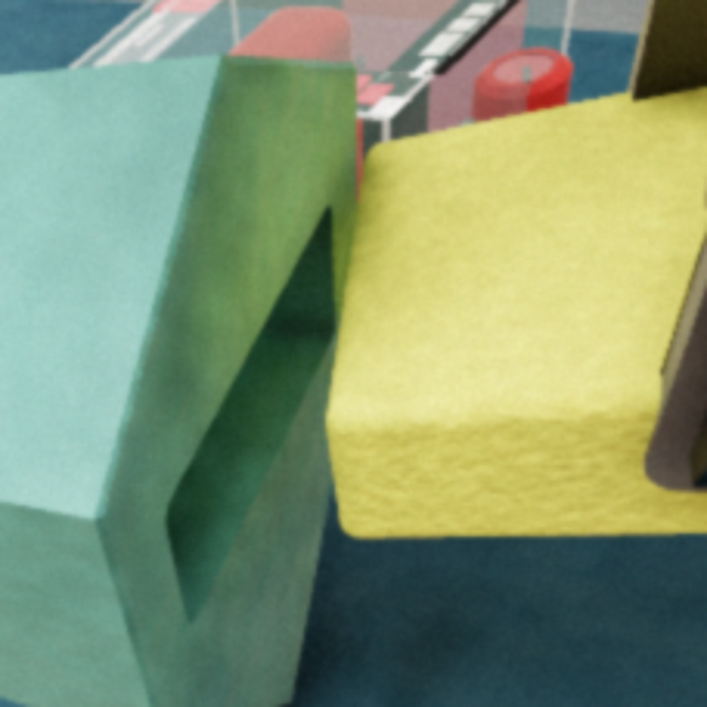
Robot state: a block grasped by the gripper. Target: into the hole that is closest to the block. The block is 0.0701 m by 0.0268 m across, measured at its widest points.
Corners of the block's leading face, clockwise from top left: (364, 143), (374, 266), (340, 542), (322, 422)

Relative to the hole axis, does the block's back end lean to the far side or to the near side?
Far side

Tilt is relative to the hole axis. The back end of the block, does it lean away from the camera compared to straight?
Yes
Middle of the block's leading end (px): (352, 332)

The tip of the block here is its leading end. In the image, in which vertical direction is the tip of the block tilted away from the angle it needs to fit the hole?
Down
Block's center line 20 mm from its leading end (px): (494, 315)

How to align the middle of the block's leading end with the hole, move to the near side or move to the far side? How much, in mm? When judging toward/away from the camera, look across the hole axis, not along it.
14 mm to the near side

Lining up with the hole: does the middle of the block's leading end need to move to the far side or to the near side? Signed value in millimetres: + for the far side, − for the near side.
-14

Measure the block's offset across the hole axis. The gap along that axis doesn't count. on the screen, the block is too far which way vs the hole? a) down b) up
b
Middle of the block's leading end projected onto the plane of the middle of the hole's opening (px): (301, 328)
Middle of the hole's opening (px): (262, 409)
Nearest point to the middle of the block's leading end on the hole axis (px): (314, 415)
